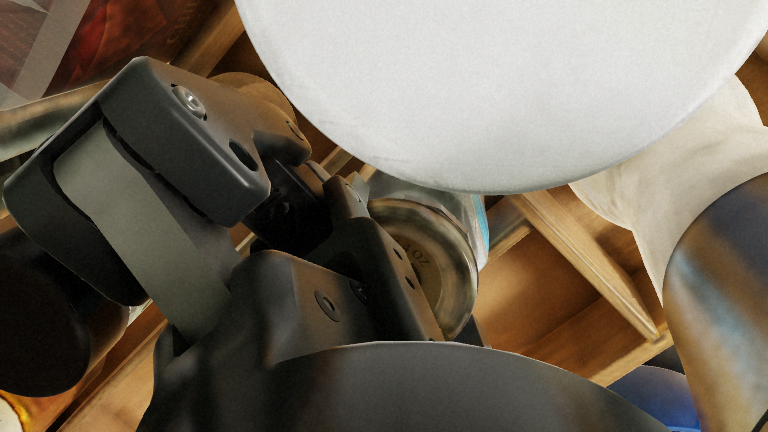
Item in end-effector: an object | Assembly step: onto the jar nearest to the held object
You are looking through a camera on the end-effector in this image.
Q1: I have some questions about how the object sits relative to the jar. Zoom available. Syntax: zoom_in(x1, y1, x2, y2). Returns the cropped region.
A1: zoom_in(300, 130, 550, 380)
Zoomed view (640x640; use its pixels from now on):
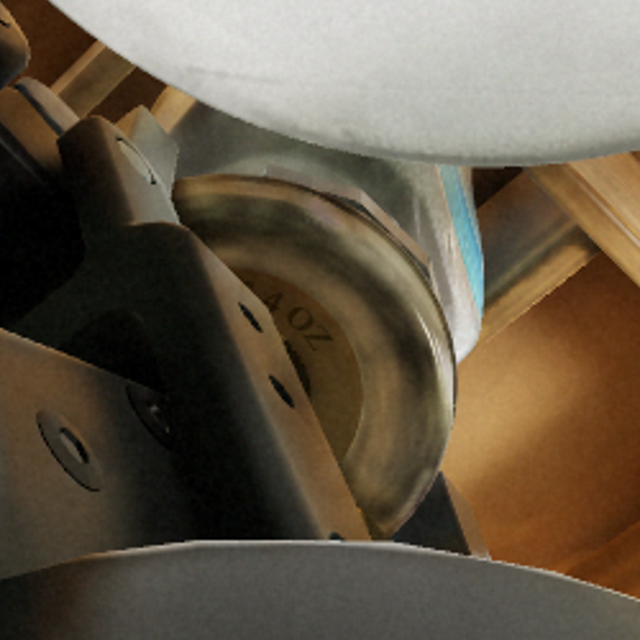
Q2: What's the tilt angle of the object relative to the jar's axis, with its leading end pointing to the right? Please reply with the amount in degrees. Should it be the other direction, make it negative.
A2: 0
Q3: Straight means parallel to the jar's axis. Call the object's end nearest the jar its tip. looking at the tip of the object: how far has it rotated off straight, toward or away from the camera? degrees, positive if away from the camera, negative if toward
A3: +4°
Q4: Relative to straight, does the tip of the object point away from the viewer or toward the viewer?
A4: away
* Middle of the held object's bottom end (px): [238, 378]
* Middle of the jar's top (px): [265, 346]
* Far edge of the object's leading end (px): [191, 558]
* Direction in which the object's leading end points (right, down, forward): [0.13, -0.33, 0.94]
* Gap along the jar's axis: 0.0089 m
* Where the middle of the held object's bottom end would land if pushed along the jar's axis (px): [248, 343]
